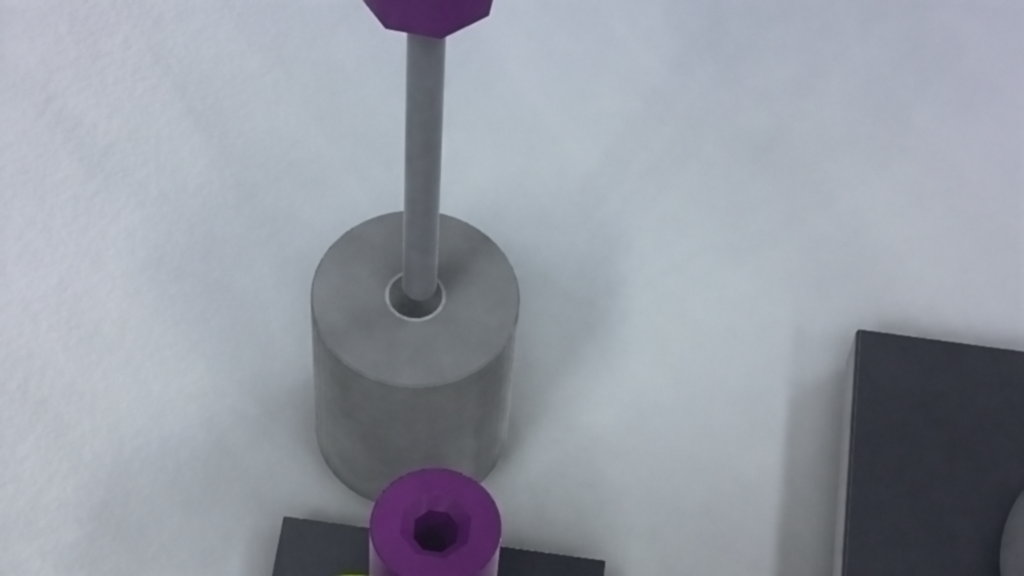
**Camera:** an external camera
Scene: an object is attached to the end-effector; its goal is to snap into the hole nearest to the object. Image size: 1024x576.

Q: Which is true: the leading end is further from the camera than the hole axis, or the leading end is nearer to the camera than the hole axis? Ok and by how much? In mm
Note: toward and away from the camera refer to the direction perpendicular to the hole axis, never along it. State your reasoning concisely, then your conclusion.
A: Leading end at (419, 289), hole at (415, 295)
Gap along the axis ≈ 4.1 mm
Pushed straight in, it lands at (418, 302)
Its miss has a component of 6.8 px nearer to the camera
Scale that way ≈ 4.78 px/mm
Offset = 6.8 / 4.78 = 1.4 mm
Answer: 1.4 mm nearer

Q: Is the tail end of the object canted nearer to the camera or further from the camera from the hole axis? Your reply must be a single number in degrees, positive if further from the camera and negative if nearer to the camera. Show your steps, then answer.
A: If it were straight, the object would be seen about 32° from end-on
It's seen about 33° from end-on
Its tail end leans 33 - 32 = 1° further from the camera, so its leading end points nearer to the camera
Answer: 1

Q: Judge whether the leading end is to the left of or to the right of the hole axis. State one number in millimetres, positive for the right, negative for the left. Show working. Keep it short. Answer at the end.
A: Leading end at (419, 289), hole at (415, 295)
Gap along the axis ≈ 4.1 mm
Pushed straight in, it lands at (418, 302)
Its miss has a component of 3.7 px to the right
Scale that way ≈ 5.65 px/mm
Offset = 3.7 / 5.65 = 0.7 mm
Answer: 0.7
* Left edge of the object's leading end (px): (402, 289)
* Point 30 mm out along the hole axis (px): (418, 199)
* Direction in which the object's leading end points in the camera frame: [-0.05, 0.54, 0.84]
